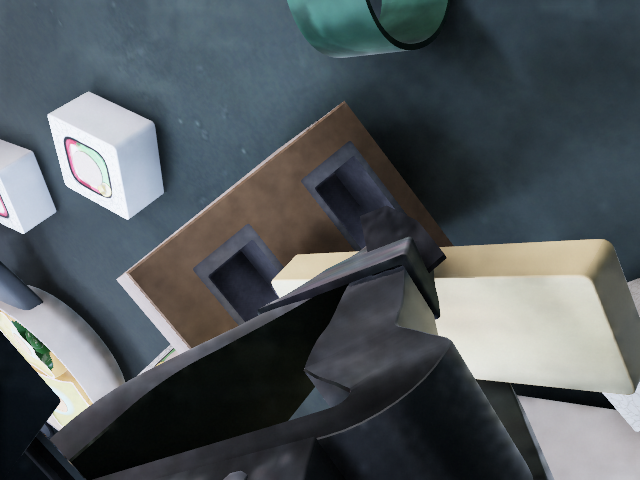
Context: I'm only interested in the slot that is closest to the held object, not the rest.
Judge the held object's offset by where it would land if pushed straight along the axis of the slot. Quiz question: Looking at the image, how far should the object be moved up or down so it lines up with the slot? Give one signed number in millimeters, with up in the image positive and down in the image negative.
+1.2 mm

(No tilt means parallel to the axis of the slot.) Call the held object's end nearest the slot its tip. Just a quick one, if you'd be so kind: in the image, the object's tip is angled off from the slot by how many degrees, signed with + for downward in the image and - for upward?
-2°

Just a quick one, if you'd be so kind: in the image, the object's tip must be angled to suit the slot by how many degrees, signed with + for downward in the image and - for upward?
+2°

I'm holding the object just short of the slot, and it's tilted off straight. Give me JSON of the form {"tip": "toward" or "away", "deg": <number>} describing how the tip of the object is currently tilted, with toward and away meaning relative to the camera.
{"tip": "toward", "deg": 25}

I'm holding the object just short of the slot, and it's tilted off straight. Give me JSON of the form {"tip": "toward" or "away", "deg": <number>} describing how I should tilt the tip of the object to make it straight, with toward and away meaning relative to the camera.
{"tip": "away", "deg": 25}

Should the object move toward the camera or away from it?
toward
